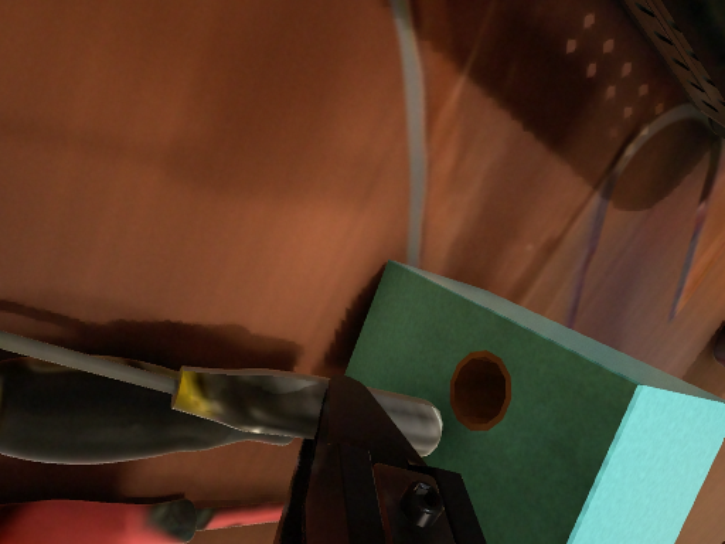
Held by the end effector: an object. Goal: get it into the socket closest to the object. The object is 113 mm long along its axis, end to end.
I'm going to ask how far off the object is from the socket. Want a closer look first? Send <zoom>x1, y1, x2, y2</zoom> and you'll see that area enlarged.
<zoom>200, 184, 560, 544</zoom>
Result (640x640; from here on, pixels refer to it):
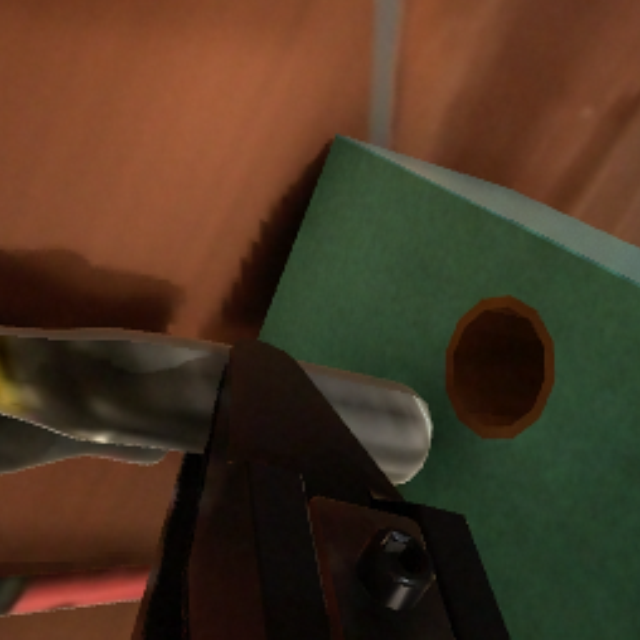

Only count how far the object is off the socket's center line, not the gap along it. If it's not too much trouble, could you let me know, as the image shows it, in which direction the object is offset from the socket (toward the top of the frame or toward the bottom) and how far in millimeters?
Toward the bottom of the frame, 9.9 mm

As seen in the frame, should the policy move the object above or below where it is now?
Above
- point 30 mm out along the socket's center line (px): (315, 338)
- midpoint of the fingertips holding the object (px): (238, 374)
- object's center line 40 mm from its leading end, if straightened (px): (131, 414)

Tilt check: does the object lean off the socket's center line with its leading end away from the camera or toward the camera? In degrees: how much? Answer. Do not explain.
toward, 12 degrees

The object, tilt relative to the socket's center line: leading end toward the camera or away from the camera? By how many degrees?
toward, 12 degrees
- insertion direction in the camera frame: [0.78, 0.23, 0.58]
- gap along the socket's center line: 8.3 mm

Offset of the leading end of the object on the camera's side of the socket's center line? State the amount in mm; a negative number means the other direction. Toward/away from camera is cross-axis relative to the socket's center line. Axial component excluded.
-5.4

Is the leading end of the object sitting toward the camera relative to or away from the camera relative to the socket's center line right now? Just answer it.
away
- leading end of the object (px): (413, 438)
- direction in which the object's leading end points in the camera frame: [0.88, 0.28, 0.38]
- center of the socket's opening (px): (496, 366)
